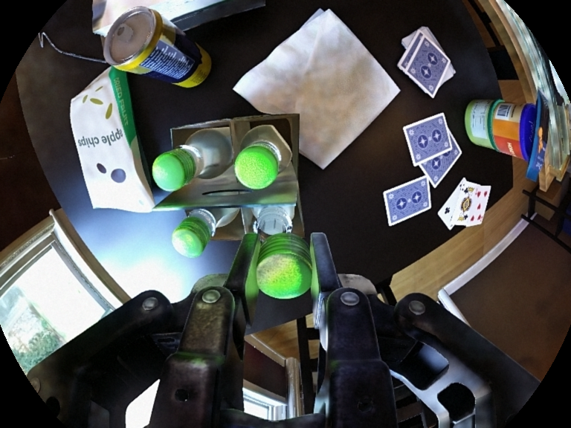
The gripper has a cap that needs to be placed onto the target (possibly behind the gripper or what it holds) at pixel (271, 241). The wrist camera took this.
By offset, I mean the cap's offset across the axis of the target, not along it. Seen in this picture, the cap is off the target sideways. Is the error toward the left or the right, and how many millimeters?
Toward the right, 7.3 mm
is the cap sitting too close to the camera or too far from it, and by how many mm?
too close to the camera, 13.5 mm
